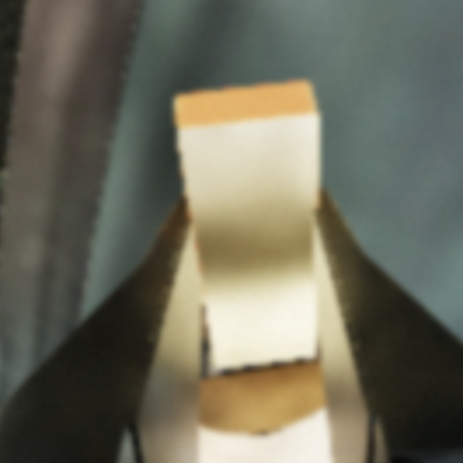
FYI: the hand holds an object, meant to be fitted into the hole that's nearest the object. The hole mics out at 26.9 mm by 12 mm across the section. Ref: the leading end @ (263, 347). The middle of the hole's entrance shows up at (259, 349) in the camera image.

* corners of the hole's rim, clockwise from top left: (209, 341), (311, 323), (314, 358), (207, 375)
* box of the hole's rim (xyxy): [207, 323, 314, 375]
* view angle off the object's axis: 34°
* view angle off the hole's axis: 45°
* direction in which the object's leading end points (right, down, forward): [0.00, 0.66, 0.75]
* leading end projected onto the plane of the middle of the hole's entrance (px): (267, 359)
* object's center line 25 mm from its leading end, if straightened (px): (239, 271)
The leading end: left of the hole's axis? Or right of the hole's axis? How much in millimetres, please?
1.1 mm right
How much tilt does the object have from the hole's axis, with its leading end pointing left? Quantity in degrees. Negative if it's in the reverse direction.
8
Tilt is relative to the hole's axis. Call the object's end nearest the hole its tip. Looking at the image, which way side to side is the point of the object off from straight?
Left
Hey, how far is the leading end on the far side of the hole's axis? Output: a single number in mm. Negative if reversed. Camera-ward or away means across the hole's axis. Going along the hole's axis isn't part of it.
-4.1
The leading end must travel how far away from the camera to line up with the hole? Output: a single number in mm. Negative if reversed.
4.1
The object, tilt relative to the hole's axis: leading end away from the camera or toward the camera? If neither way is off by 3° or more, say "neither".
away
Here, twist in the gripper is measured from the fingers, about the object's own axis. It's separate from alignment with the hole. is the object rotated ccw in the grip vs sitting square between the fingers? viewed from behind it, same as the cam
yes
